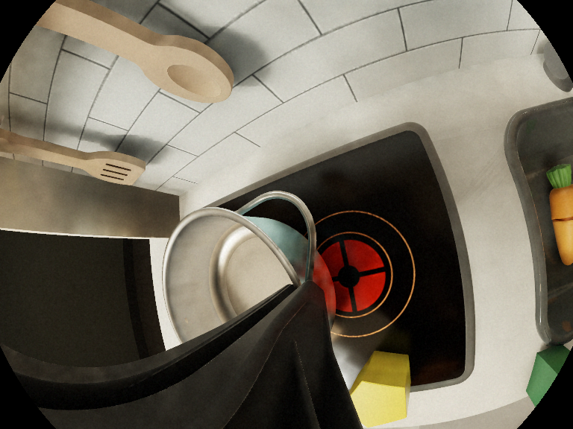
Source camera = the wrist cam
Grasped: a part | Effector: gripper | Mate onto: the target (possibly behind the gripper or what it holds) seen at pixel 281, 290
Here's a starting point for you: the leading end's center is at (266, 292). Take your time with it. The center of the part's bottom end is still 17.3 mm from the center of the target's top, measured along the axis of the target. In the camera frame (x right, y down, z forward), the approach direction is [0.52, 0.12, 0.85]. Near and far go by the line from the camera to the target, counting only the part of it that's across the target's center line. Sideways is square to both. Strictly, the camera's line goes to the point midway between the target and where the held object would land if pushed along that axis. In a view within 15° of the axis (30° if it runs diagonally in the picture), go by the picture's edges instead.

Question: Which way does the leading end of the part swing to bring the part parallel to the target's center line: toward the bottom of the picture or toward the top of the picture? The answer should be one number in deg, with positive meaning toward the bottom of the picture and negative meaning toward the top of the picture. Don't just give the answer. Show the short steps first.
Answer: Leading end at (266, 292)
50 mm back along its center line: (216, 314)
If it were straight, that would be at (214, 305)
The difference has a component of 9.2 px toward the bottom of the picture
At about 1.72 px/mm, that's 9.2 / 1.72 = 5.3 mm
Its rear end leans asin(5.3 / 50) = 6° that way, so its leading end points toward the top of the picture
So: 6

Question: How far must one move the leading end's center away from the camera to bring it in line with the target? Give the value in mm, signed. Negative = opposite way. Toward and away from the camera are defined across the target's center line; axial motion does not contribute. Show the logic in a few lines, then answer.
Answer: Leading end at (266, 292), target at (281, 290)
Gap along the axis ≈ 17.3 mm
Pushed straight on, it lands at (279, 288)
Its miss has a component of 1.5 px further from the camera
Scale that way ≈ 1.02 px/mm
Offset = 1.5 / 1.02 = 1.5 mm
So: -1.5

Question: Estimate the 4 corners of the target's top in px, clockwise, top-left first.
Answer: (182, 222), (415, 126), (464, 376), (205, 364)

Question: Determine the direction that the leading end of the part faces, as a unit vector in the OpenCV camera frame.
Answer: [0.50, 0.02, 0.87]
